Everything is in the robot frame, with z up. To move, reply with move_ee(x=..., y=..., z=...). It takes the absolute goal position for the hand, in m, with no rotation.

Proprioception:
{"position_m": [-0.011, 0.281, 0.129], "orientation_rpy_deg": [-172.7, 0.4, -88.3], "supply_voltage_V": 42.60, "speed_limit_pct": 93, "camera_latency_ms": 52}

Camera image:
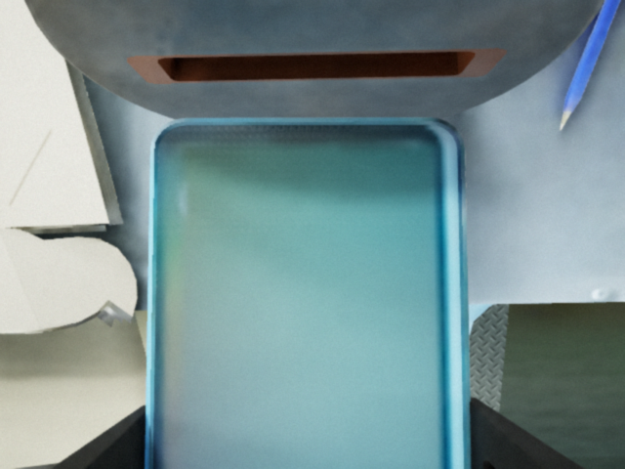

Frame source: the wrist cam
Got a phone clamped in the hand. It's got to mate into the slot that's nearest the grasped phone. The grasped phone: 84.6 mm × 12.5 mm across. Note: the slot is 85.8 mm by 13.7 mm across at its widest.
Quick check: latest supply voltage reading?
42.60 V
